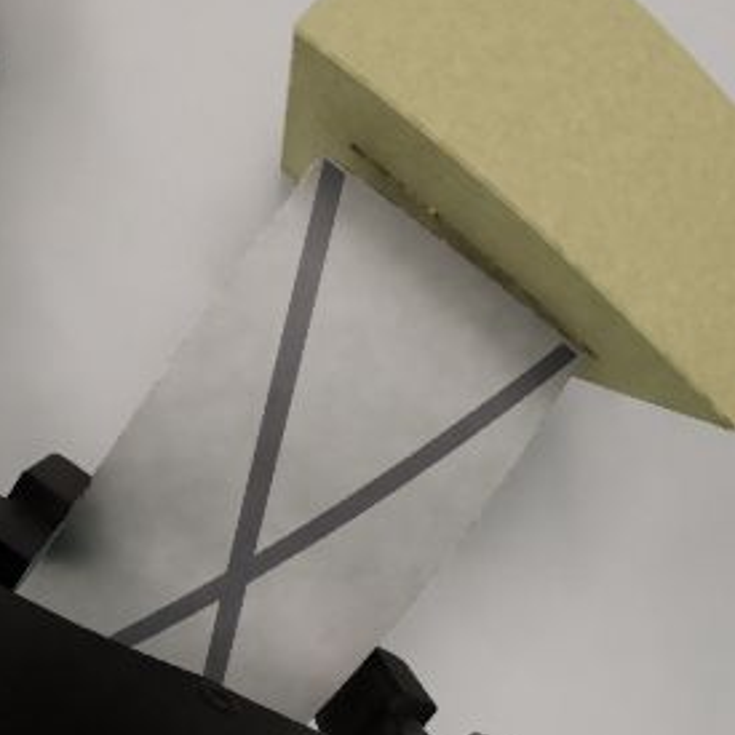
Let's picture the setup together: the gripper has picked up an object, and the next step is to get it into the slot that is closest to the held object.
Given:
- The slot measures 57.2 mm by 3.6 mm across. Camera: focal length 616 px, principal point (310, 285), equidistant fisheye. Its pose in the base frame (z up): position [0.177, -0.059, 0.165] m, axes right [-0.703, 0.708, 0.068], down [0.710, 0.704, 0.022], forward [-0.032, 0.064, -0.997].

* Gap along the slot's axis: 2.2 mm
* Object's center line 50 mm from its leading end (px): (282, 514)
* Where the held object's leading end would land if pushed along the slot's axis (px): (470, 246)
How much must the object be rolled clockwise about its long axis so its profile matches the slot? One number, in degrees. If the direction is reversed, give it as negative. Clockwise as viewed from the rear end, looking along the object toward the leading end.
-1
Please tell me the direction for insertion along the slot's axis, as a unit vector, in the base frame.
[-0.99, -0.10, 0.00]
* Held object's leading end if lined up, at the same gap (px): (478, 269)
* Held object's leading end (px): (462, 256)
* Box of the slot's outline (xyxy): [348, 141, 607, 365]
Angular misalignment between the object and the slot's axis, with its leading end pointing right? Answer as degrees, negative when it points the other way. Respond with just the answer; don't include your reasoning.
-4
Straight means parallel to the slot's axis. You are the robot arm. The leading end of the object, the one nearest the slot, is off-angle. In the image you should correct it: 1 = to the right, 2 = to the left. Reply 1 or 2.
1
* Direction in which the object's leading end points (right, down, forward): [0.58, -0.81, 0.08]
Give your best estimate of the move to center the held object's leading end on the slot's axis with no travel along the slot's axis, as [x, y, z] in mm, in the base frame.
[-0.3, 3.2, 0.8]
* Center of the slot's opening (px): (486, 258)
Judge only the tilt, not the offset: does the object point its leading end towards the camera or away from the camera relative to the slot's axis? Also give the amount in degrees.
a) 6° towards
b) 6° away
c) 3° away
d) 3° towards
c
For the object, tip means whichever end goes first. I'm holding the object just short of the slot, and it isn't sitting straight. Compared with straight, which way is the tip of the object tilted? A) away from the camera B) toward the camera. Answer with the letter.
A
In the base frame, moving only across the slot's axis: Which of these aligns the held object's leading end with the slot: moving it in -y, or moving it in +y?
+y
